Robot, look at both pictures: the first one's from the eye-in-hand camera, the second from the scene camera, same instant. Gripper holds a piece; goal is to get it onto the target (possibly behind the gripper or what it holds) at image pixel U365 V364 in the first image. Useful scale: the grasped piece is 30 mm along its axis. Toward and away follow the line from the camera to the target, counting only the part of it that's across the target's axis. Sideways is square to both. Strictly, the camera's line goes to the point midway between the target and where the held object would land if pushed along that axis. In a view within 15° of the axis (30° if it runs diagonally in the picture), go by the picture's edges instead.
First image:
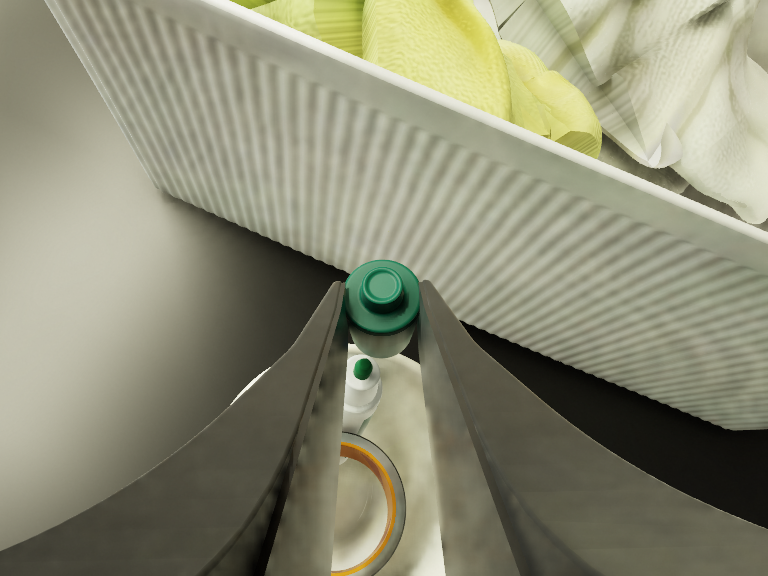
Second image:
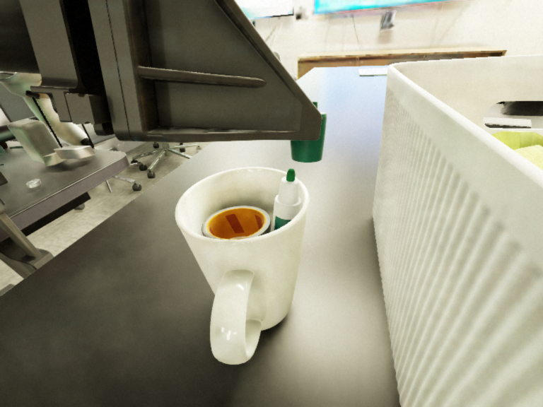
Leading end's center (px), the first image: [381, 329]
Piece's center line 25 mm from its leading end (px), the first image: [380, 291]
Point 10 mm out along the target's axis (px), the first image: [370, 355]
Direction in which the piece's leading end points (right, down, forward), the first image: [0.00, 0.42, 0.91]
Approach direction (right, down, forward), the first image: [-0.18, 0.36, 0.92]
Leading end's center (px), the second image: [306, 159]
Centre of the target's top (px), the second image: [291, 169]
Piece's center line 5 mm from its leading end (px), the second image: [306, 150]
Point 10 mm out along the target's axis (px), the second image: [291, 153]
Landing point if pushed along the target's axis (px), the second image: [306, 170]
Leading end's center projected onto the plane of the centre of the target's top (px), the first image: [377, 336]

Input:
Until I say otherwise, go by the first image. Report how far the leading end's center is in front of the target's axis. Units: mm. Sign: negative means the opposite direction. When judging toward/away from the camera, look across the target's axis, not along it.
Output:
-8.8

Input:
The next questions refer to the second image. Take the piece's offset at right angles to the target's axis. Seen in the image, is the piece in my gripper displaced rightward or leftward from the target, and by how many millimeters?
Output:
Rightward, 8.7 mm

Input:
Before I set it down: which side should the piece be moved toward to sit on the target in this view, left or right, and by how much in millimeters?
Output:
Left, 8.7 millimeters
